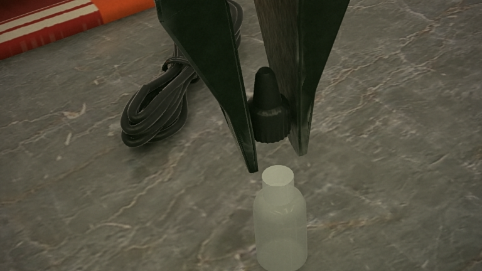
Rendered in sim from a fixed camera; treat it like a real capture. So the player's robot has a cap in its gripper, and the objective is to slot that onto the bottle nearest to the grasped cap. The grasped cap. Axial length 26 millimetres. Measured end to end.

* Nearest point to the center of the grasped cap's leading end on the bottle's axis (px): (275,128)
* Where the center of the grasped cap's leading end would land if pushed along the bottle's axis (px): (272,177)
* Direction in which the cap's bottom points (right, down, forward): [0.07, 0.77, 0.63]
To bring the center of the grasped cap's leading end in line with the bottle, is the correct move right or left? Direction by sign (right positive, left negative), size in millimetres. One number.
2.1
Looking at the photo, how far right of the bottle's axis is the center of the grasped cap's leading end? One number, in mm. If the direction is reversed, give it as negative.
-2.1
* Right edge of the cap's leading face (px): (291,128)
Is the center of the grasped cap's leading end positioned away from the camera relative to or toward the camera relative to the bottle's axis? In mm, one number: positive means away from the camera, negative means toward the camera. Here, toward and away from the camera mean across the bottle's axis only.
-0.6
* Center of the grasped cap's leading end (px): (269,129)
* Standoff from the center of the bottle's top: 22.5 mm
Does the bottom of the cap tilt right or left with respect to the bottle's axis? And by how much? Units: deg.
Right, 1 deg
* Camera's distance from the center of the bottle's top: 35.4 cm
